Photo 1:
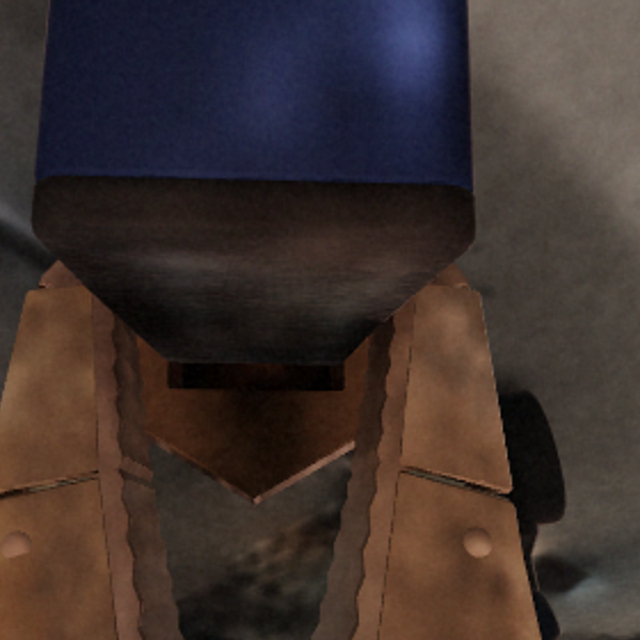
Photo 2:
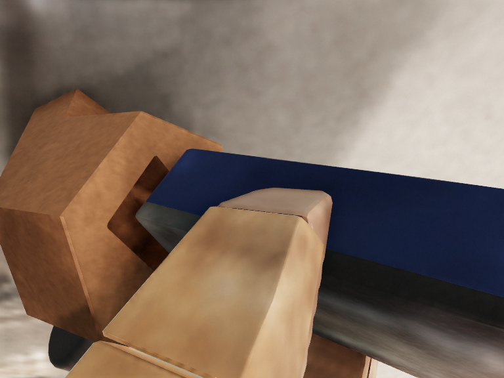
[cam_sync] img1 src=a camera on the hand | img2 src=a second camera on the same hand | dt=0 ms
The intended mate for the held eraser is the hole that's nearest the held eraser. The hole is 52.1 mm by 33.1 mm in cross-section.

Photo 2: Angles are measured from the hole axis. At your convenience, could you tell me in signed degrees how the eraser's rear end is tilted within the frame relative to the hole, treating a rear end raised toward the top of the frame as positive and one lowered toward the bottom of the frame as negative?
-7°

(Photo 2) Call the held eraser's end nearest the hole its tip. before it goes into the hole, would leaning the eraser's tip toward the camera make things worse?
no

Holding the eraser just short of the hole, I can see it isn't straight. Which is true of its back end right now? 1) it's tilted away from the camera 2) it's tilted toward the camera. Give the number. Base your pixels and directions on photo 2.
2

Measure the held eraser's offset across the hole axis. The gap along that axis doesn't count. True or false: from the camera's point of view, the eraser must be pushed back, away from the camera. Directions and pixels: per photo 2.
False

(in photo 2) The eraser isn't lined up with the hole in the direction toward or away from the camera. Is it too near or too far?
Too far

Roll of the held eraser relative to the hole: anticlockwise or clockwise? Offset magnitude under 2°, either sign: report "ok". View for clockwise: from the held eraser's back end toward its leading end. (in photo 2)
ok

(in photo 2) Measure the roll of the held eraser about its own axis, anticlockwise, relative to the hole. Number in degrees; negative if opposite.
0

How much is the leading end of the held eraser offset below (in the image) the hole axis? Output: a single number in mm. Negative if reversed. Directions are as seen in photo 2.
-4.8

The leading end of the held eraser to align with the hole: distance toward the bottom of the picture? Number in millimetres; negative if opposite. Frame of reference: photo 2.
+4.8
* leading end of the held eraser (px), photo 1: (255, 310)
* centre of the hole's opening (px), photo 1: (256, 335)
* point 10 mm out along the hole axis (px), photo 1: (256, 325)
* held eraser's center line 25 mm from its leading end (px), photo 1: (255, 290)
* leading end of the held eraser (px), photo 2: (192, 221)
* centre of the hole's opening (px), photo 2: (171, 230)
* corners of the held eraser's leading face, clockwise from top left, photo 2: (184, 148), (239, 225), (199, 286), (130, 215)
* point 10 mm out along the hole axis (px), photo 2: (189, 233)
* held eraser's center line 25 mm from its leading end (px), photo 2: (241, 235)
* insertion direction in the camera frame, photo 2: [-0.82, -0.05, 0.57]
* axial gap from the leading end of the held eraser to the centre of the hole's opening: 8.2 mm
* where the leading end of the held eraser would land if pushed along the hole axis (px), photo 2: (177, 219)
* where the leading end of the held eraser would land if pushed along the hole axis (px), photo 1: (255, 318)
